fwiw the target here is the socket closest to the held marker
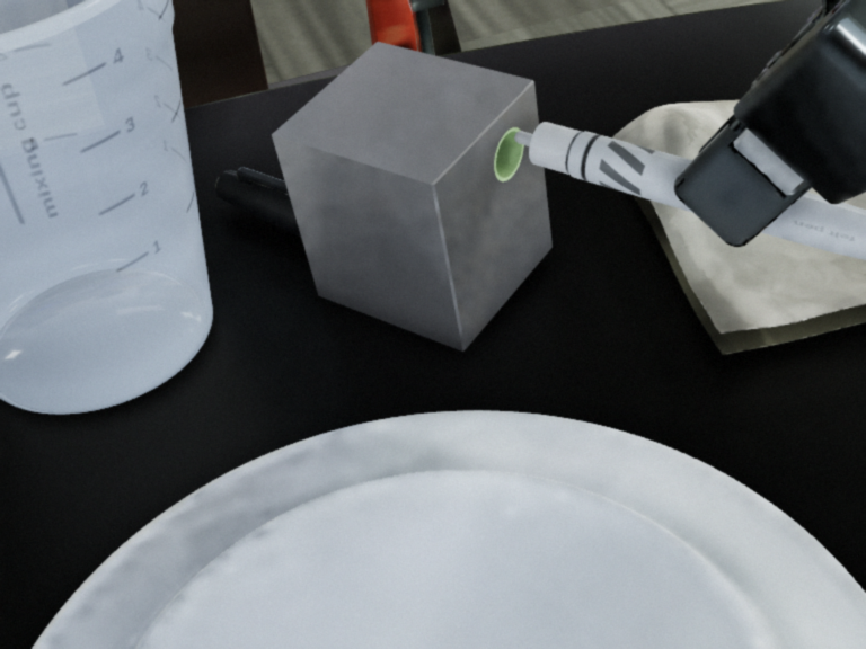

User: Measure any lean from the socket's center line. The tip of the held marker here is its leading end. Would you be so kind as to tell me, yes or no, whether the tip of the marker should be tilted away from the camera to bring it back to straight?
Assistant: Yes
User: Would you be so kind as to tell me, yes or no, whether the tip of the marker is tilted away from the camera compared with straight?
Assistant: No
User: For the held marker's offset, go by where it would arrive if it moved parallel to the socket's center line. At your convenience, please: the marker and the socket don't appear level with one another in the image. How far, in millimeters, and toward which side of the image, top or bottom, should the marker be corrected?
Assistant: Toward the bottom, 5.0 mm
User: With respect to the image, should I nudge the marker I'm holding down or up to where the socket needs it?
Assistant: down
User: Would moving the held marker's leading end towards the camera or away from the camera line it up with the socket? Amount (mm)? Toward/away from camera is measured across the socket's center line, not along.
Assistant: 3.6 mm away
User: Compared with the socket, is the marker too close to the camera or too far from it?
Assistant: Too close
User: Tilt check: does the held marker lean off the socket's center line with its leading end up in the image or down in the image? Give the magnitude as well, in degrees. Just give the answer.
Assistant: 0°
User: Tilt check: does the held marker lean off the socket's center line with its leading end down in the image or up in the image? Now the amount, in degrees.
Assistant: 0°
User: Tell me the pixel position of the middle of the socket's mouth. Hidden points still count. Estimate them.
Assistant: (509, 154)
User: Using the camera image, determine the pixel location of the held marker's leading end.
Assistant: (515, 135)
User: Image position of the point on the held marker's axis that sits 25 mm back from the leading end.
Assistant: (602, 160)
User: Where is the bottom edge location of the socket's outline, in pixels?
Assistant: (502, 178)
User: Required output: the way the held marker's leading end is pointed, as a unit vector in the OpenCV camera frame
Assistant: [-0.83, -0.32, 0.46]
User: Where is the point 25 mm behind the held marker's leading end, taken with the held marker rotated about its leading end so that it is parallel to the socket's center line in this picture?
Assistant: (601, 159)
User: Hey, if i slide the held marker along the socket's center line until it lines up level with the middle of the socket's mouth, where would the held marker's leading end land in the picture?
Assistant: (508, 133)
